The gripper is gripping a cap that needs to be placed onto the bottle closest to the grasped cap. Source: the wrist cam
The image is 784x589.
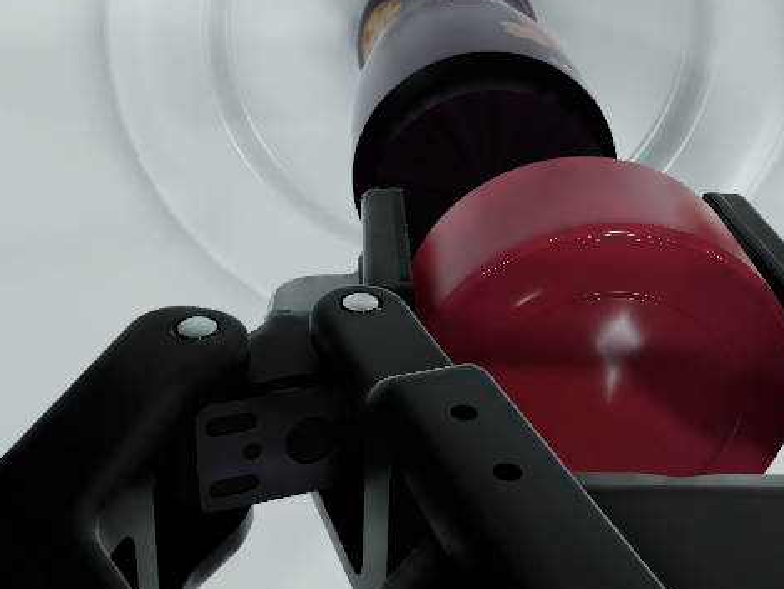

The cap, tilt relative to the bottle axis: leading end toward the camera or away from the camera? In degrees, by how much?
1.2° toward
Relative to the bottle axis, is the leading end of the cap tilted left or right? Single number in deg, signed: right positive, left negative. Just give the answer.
0.6
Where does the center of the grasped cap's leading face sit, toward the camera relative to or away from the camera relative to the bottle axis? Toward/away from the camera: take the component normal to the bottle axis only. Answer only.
Away
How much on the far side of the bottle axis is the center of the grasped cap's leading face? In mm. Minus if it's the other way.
4.2
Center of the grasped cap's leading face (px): x=571, y=313
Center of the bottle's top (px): x=491, y=204
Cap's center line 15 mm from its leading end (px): x=592, y=374
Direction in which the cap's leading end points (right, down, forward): [0.00, -0.36, 0.93]
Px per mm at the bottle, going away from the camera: 5.2
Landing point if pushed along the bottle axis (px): x=535, y=213
